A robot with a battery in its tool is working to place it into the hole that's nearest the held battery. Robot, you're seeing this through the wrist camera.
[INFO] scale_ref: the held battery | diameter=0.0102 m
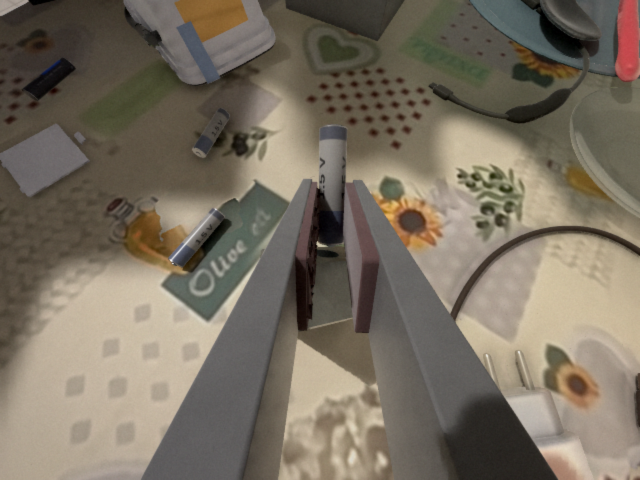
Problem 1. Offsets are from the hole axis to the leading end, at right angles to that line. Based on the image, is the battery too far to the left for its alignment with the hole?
No
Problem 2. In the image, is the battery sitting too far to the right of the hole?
Yes
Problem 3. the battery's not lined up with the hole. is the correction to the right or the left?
to the left
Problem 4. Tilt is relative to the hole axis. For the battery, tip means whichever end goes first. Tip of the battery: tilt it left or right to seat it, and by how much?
Left by 5°
